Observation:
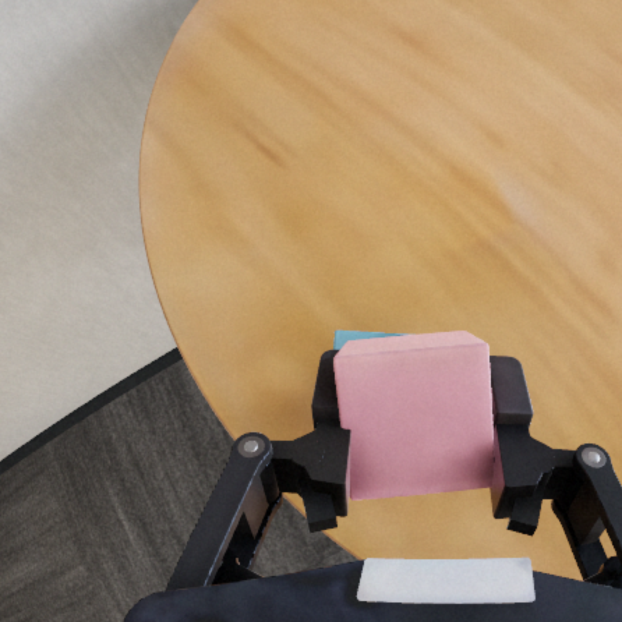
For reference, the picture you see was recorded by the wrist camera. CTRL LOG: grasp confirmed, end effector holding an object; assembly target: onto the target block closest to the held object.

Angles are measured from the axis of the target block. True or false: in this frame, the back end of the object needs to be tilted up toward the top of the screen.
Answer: True
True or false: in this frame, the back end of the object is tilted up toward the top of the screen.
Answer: False
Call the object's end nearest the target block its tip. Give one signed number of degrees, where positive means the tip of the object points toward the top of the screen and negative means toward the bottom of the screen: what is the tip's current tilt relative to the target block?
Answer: 20.2
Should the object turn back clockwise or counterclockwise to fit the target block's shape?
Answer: clockwise
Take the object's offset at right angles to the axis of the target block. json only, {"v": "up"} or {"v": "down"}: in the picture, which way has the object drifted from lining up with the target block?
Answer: {"v": "down"}
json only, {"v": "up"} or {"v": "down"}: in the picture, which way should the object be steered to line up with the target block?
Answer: {"v": "up"}
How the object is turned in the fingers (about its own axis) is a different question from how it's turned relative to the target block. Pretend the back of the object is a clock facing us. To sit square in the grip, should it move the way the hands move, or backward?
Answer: It should move the way the hands move, 8.0°.
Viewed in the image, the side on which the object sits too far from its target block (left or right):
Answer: Right
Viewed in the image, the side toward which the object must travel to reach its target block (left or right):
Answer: Left
